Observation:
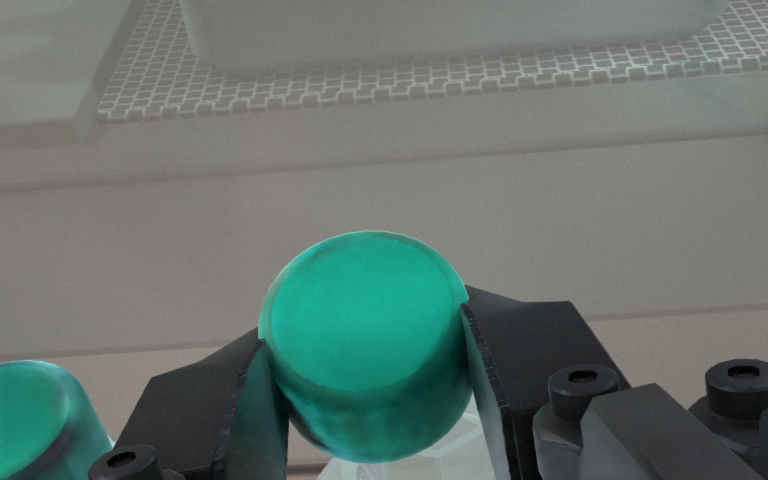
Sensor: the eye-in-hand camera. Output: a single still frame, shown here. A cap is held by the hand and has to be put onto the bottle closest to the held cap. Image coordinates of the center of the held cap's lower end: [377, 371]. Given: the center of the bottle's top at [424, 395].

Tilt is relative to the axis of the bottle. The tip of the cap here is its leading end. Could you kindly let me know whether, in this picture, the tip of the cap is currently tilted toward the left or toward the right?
The tip is tilted toward the right.
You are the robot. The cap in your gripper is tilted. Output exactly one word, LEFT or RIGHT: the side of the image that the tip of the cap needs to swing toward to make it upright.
LEFT
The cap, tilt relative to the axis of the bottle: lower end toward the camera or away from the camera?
away
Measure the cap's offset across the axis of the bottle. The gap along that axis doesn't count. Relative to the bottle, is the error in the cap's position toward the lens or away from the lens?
Toward the lens
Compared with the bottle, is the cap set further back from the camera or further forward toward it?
Further forward
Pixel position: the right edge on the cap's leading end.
[475, 356]
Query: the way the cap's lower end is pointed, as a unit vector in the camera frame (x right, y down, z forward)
[0.12, 0.61, 0.78]
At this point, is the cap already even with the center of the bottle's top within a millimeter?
no
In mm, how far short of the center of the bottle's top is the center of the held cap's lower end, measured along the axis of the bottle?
10 mm
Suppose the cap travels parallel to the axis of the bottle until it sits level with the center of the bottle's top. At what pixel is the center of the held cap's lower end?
[383, 412]
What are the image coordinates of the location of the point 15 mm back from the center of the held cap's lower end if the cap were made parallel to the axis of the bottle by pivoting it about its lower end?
[367, 301]
